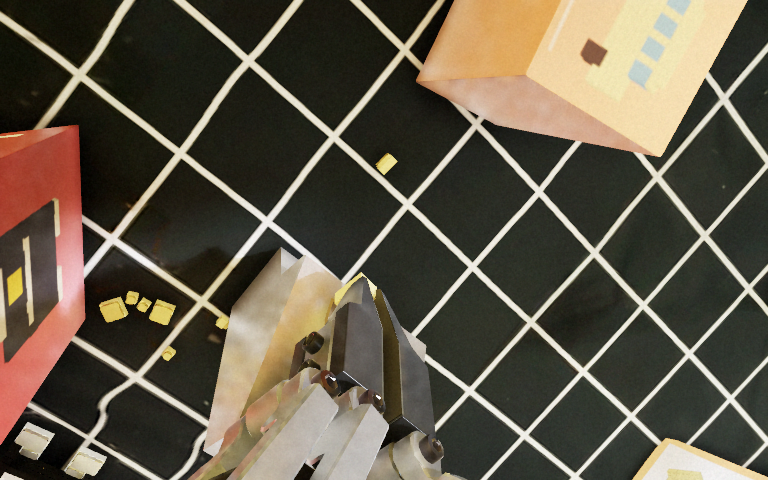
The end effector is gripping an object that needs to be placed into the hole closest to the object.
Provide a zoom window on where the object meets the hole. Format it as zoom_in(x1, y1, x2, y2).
zoom_in(280, 250, 380, 350)
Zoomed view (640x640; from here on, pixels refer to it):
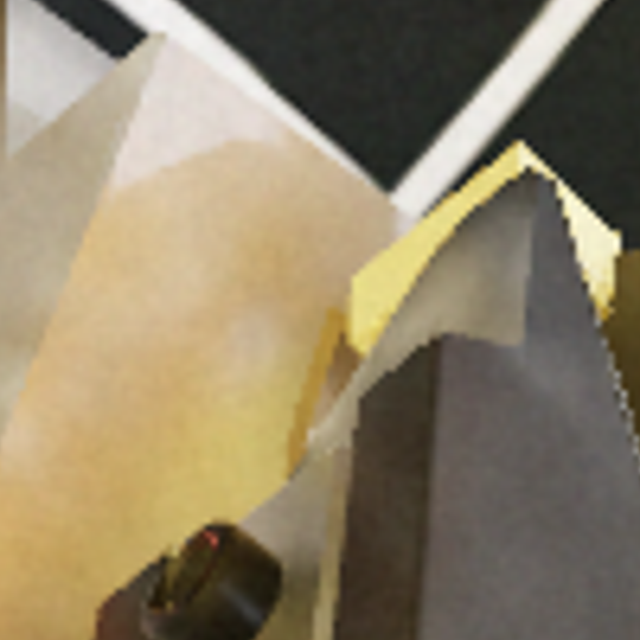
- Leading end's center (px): x=402, y=364
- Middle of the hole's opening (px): x=393, y=451
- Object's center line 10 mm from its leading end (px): x=548, y=248
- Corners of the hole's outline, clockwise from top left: x=341, y=328, x=484, y=433, x=446, y=578, x=296, y=470
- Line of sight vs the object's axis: 68°
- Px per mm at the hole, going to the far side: 12.9
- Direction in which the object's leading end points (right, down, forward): [-0.75, 0.61, 0.24]
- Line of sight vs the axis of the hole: 49°
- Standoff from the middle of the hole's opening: 4.4 mm
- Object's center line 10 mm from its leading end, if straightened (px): x=528, y=272
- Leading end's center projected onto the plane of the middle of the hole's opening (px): x=349, y=402
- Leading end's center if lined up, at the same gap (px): x=446, y=413
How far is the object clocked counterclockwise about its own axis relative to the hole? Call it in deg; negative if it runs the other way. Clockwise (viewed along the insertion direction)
-1
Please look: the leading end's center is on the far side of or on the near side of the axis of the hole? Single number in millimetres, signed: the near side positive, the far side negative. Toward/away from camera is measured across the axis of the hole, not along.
0.6
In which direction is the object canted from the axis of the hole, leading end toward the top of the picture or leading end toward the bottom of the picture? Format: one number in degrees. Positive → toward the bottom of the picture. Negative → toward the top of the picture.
3
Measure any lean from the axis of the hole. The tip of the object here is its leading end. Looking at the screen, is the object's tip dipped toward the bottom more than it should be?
Yes
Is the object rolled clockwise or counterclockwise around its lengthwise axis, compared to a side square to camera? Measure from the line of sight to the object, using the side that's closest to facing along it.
Counterclockwise
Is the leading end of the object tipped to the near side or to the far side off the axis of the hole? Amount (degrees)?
18° to the near side
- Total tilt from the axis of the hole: 18°
